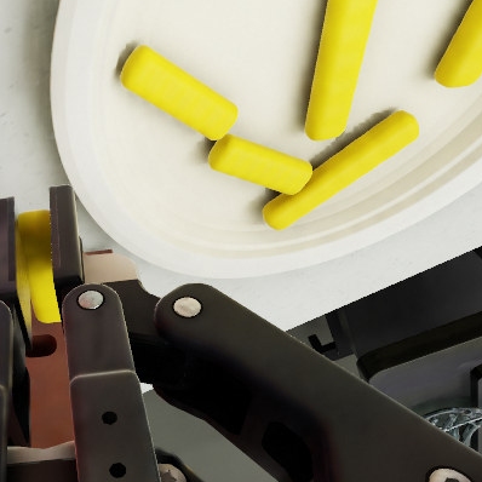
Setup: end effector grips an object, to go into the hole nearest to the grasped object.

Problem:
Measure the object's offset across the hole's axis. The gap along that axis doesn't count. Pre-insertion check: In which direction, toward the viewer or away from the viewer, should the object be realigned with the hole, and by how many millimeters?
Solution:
Away from the viewer, 2.1 mm

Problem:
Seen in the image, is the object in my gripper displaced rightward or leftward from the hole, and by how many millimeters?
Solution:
Rightward, 7.6 mm

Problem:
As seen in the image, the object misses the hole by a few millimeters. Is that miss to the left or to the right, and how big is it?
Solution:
To the right, 7.6 mm

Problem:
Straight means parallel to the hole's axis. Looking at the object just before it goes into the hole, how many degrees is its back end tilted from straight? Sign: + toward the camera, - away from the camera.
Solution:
+9°
